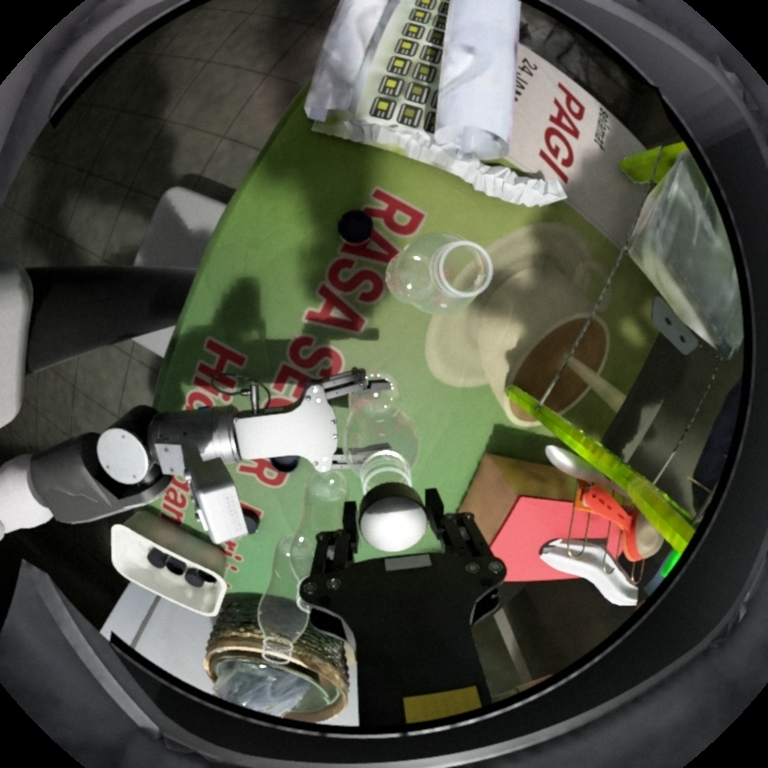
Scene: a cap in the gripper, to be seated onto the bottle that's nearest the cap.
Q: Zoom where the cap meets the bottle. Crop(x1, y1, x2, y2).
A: crop(330, 440, 450, 560)
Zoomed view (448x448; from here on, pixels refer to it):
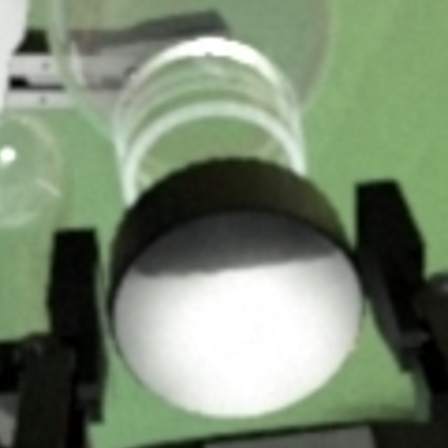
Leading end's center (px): (229, 263)
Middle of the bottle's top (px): (215, 184)
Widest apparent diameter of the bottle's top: 185 px
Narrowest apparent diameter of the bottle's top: 149 px
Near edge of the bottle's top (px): (203, 106)
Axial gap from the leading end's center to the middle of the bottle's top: 21.4 mm
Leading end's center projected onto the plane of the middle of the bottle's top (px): (218, 191)
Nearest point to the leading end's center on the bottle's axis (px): (226, 255)
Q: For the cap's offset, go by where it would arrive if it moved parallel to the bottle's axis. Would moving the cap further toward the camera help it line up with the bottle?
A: Yes
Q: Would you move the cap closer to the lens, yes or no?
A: Yes
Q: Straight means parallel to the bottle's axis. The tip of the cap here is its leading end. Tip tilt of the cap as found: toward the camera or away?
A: As found, the tip is tilted 8° away from the camera.
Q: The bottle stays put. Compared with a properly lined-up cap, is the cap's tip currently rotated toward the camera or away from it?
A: The tip is rotated 8° away from the camera.
